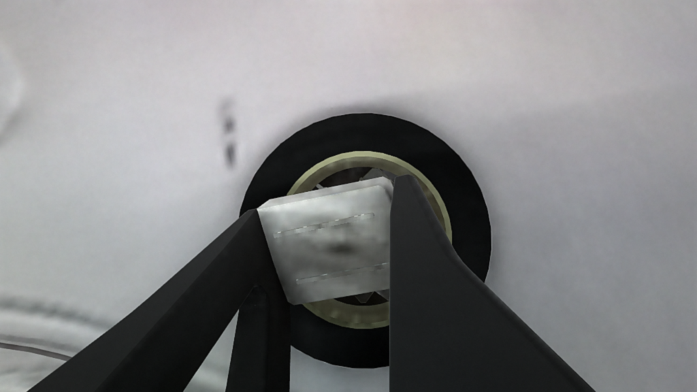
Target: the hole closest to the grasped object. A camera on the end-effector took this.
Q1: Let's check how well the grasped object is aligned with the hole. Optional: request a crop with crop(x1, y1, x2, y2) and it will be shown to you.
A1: crop(160, 52, 500, 392)
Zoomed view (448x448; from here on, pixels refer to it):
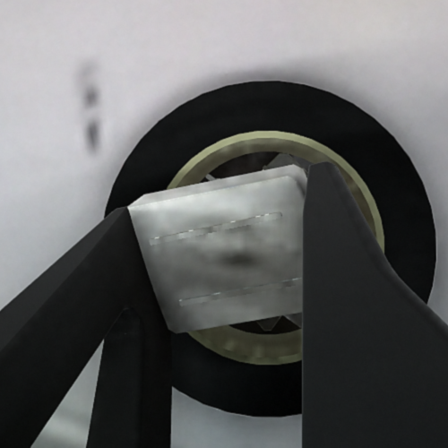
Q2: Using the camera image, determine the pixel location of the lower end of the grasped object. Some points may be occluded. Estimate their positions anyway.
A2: (244, 237)
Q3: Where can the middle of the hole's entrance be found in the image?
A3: (266, 246)
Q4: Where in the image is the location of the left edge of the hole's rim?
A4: (157, 246)
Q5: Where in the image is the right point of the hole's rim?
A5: (378, 246)
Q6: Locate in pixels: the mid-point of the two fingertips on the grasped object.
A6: (233, 216)
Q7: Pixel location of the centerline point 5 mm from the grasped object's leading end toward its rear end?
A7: (238, 248)
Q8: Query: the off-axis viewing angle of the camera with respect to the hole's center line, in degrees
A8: 2.5 deg
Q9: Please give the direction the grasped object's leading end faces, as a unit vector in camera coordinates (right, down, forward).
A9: [0.17, -0.24, 0.95]
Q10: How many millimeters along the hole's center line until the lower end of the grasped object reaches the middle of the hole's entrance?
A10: Can't tell exactly when looking along the axis: roughly 7 to 18 mm. A look from the side would settle it.
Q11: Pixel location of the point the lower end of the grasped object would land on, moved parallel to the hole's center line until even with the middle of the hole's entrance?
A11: (246, 236)
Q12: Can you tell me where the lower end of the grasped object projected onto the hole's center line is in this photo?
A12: (266, 249)
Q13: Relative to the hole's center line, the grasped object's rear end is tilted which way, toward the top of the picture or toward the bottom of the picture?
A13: Down
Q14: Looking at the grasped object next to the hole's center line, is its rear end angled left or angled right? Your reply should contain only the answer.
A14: Left
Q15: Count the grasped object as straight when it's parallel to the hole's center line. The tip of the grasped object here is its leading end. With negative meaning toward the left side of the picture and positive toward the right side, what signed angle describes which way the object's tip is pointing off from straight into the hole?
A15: +8.0°
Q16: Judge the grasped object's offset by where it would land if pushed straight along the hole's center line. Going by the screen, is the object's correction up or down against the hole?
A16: The correction is down on the screen.
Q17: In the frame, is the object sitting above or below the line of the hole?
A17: Above
